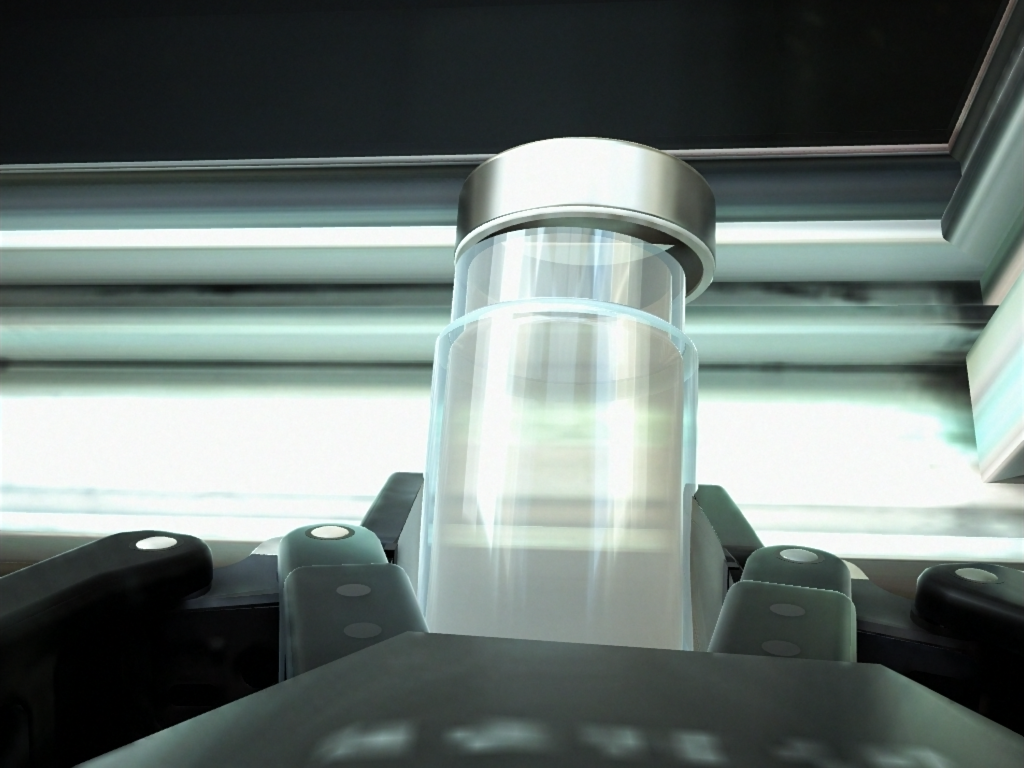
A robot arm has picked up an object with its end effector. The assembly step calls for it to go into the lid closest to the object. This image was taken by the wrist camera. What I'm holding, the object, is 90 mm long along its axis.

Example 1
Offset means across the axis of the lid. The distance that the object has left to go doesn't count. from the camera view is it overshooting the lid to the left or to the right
to the left
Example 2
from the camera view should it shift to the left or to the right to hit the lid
to the right
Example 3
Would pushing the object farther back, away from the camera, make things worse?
No
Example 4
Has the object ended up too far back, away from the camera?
No
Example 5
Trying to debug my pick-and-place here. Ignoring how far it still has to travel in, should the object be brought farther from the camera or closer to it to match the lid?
Farther
